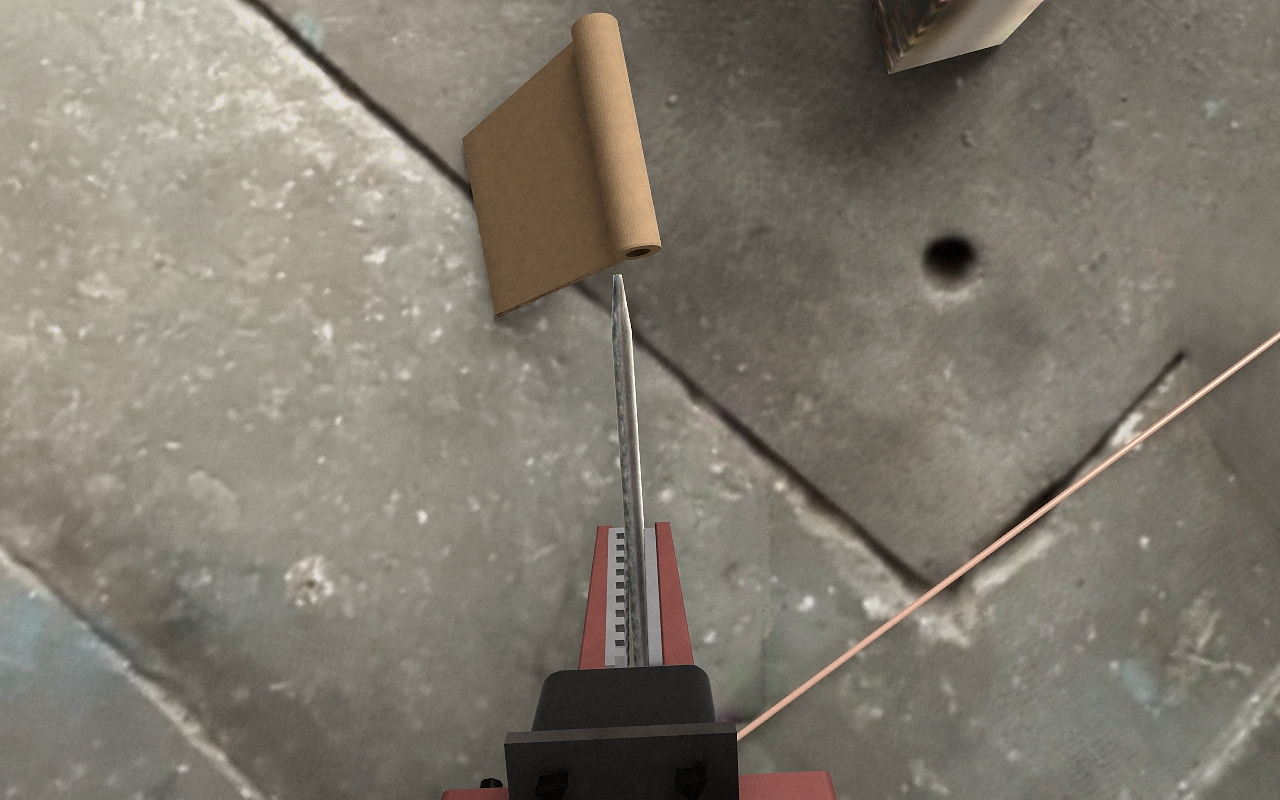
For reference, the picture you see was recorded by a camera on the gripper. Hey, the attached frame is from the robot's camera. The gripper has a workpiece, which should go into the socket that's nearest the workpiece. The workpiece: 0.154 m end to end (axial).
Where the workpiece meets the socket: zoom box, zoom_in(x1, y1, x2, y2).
zoom_in(530, 230, 690, 390)
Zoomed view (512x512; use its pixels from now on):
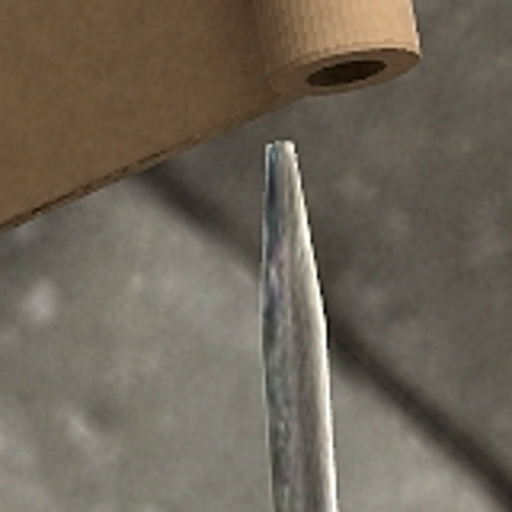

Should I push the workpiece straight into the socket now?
Not yet. Tilt the workpiece's back end 7.5° to the right and 15.0° toward the viewer, pivoting on its leading end. Move the workpiece 6.0 mm to the right. Then guide it straight in.
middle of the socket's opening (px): [345, 73]
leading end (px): [280, 143]
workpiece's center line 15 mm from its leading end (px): [293, 336]
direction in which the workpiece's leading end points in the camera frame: [-0.06, -0.97, -0.22]
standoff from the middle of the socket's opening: 4.4 mm
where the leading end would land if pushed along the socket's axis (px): [269, 88]
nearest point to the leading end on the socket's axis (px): [356, 128]
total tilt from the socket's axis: 16.7°
